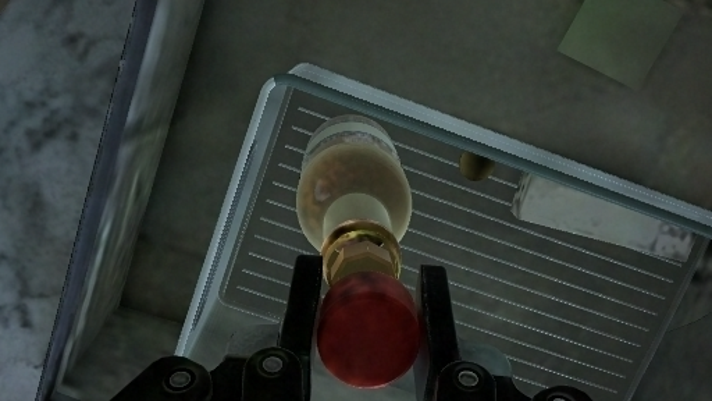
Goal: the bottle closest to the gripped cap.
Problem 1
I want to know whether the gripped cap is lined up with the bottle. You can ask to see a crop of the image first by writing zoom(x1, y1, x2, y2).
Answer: zoom(210, 171, 440, 401)
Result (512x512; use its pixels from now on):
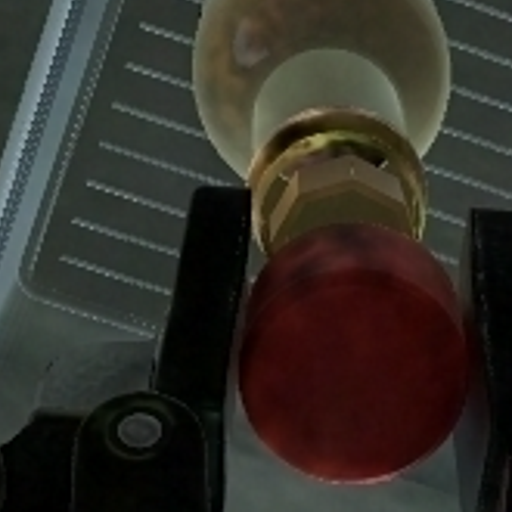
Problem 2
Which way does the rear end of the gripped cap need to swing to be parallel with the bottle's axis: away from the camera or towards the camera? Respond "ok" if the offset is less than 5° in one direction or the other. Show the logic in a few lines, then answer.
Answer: If it were straight, the gripped cap would be seen about 25° from end-on
It's seen about 25° from end-on
Its rear end leans 25 - 25 = 0°
Answer: ok
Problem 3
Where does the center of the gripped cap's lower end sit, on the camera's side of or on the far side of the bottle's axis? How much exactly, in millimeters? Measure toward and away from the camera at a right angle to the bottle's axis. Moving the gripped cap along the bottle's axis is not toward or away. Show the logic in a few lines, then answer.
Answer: Leading end at (352, 324), bottle at (344, 249)
Gap along the axis ≈ 31.0 mm
Pushed straight on, it lands at (341, 224)
Its miss has a component of 24.5 px towards the camera
Scale that way ≈ 7.13 px/mm
Offset = 24.5 / 7.13 = 3.4 mm
Answer: camera's side, 3.4 mm
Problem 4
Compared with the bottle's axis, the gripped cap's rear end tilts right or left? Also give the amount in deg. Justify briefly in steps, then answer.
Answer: Leading end at (352, 324)
10 mm back along its center line: (355, 365)
If it were straight, that would be at (357, 363)
The difference has a component of 2.3 px left
At about 9.46 px/mm, that's 2.3 / 9.46 = 0.2 mm
Its rear end leans asin(0.2 / 10) = 1° that way, so its leading end points right
Answer: left, 1°
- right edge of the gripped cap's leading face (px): (462, 312)
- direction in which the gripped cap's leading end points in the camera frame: [-0.01, -0.27, 0.96]
